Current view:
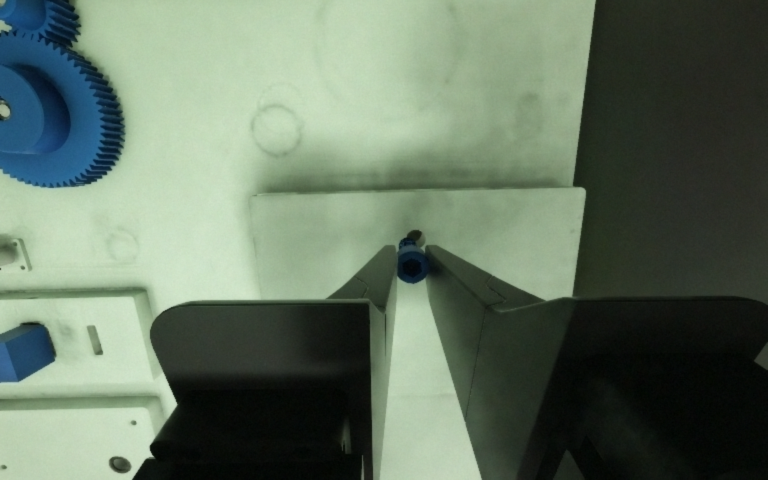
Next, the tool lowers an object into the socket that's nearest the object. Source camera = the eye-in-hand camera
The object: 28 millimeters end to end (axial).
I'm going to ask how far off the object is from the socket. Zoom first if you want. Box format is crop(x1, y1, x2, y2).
crop(360, 190, 460, 290)
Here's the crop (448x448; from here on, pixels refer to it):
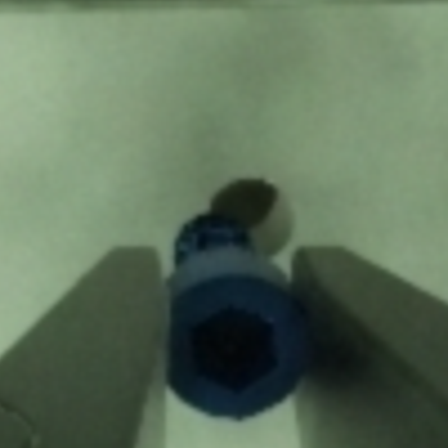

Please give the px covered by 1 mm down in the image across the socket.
9.5

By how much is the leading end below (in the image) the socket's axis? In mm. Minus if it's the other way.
2

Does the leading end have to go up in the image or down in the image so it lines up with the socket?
Up

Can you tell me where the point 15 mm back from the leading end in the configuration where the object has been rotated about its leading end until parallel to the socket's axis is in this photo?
[226, 291]

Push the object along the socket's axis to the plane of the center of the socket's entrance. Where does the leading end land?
[209, 239]

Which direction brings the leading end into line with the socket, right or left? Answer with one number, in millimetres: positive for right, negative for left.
4

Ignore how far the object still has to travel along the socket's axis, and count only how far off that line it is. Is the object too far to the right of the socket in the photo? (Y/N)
N

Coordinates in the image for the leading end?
[212, 249]

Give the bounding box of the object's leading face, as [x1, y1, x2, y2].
[172, 210, 252, 287]

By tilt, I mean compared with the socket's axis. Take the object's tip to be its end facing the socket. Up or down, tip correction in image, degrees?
Down 2°

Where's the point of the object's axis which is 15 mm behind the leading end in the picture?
[222, 297]

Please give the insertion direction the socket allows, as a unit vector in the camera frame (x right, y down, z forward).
[0.00, -0.23, 0.97]

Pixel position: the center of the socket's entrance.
[250, 220]

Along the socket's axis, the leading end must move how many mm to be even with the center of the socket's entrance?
Can't tell exactly when looking along the axis: about 0 to 7 mm. A look from the side would help.

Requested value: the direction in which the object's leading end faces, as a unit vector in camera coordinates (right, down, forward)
[0.02, -0.26, 0.96]

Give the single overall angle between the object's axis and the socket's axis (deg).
2°
